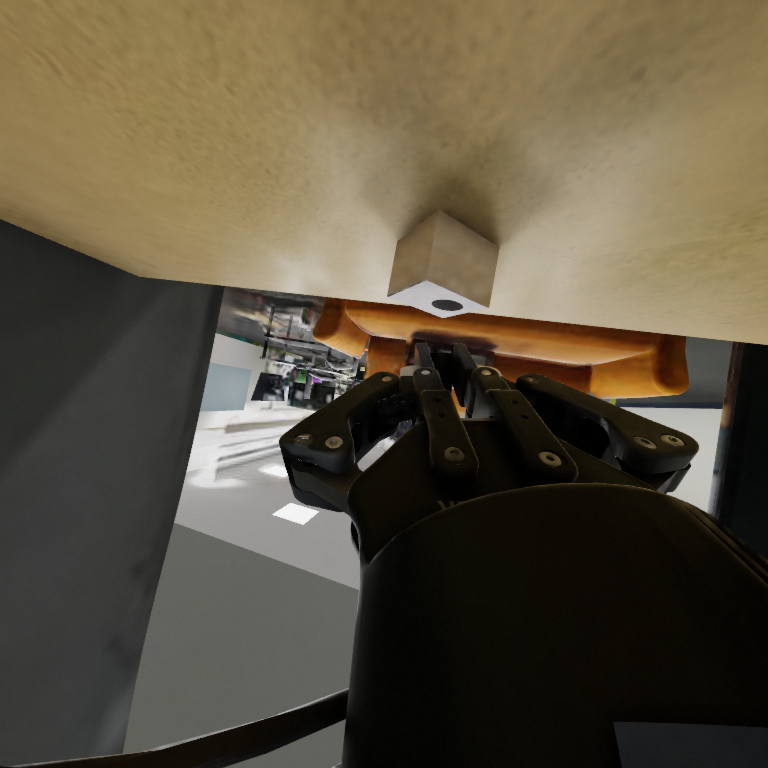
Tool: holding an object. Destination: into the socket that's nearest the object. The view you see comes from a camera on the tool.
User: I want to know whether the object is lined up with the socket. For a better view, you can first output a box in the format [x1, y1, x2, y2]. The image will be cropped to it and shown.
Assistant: [370, 280, 490, 400]
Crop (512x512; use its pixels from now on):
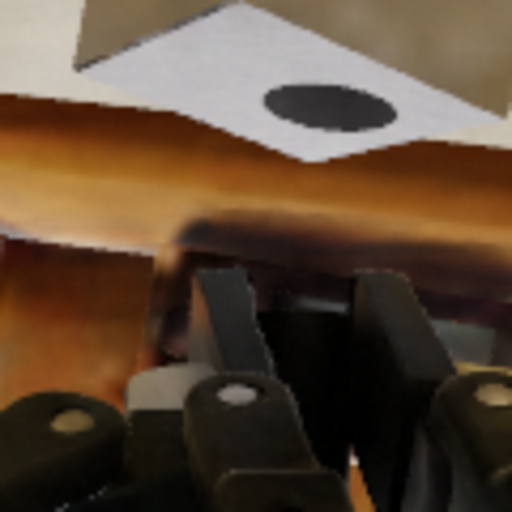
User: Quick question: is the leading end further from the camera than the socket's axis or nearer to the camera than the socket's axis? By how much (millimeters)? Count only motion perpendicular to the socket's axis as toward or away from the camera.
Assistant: 0 mm
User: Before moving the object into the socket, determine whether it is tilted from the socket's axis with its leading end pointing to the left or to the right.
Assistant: left
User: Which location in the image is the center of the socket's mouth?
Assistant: (329, 108)
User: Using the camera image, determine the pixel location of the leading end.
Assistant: (294, 320)
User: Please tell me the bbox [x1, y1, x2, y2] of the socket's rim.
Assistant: [262, 83, 397, 131]
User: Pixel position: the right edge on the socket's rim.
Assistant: (397, 117)
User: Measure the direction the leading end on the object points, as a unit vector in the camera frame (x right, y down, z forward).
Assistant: [0.02, -0.99, 0.10]
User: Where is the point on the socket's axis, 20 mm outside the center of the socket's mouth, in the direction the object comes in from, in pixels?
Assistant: (304, 244)
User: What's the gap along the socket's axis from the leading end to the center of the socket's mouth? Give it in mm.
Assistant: 31 mm
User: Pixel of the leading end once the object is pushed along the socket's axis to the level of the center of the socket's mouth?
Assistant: (332, 109)
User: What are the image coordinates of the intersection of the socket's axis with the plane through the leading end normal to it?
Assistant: (291, 320)
